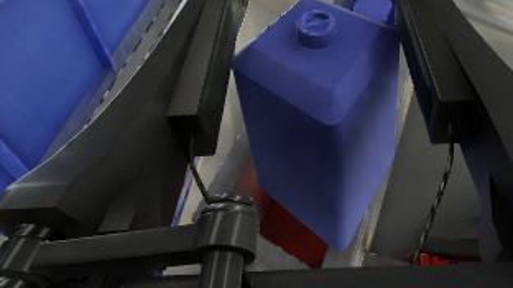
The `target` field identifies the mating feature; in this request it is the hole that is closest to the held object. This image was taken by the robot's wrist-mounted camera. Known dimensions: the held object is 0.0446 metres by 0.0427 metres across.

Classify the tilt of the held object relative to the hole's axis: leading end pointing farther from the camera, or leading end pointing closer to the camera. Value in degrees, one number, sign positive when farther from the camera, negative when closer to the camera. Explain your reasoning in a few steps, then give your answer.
If it were straight, the held object would be seen about 18° from end-on
It's seen about 31° from end-on
Its top leans 31 - 18 = 13° farther from the camera, so its leading end points closer to the camera
=> -13

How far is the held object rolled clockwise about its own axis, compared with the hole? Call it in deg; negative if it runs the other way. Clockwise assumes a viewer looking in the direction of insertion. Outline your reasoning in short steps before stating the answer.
Across its leading end, its midline runs from (287, 140) to (372, 199)
Matched to the hole, that would run from (283, 146) to (376, 190)
So it's rolled about 10° clockwise
=> 10

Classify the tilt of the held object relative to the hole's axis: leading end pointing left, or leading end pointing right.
left

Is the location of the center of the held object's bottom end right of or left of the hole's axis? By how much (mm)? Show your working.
Leading end at (327, 167), hole at (294, 177)
Gap along the axis ≈ 9.6 mm
Pushed straight in, it lands at (327, 175)
Its miss has a component of 33.0 px right
Scale that way ≈ 2.3 px/mm
Offset = 33.0 / 2.3 = 14.3 mm
=> 14.3 mm right
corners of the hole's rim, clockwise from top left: (276, 106), (362, 147), (319, 273), (221, 209)
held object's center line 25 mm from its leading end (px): (323, 128)
